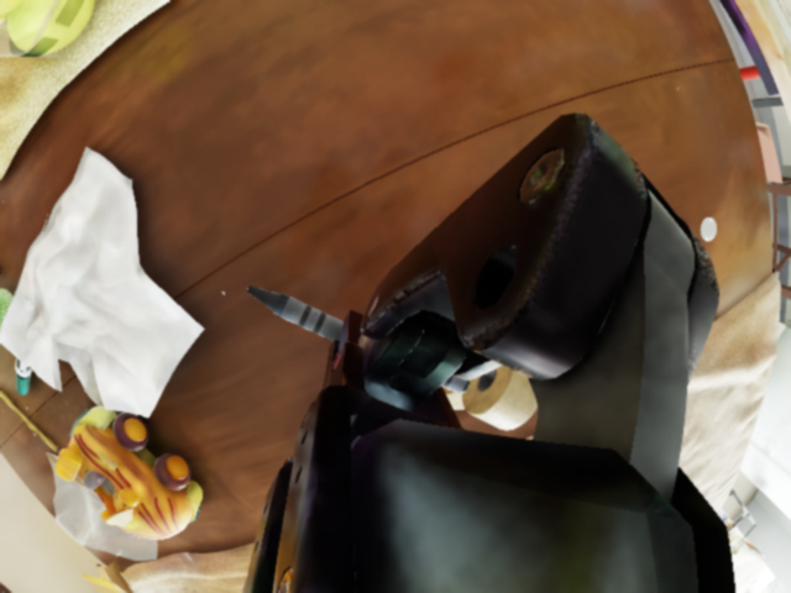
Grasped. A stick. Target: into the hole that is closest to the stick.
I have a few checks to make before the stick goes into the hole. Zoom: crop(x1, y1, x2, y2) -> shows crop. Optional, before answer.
crop(400, 320, 530, 450)
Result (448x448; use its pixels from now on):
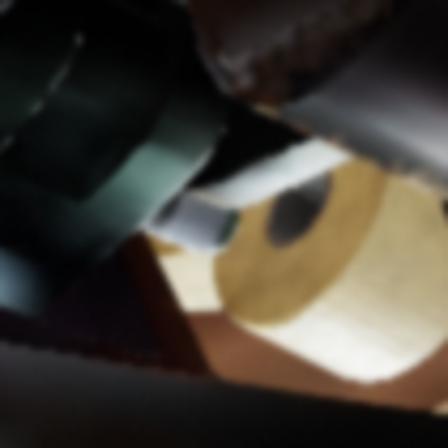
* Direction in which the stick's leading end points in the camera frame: [0.87, 0.43, 0.24]
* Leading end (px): (223, 227)
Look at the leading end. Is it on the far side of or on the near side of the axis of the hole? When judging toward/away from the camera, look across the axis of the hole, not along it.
Near side
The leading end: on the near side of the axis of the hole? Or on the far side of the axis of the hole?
Near side
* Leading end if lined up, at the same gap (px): (236, 168)
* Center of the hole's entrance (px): (298, 204)
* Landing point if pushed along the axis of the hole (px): (286, 262)
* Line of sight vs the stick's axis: 59.3°
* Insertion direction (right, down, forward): [0.83, 0.52, 0.21]
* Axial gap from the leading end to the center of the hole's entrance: 10.4 mm
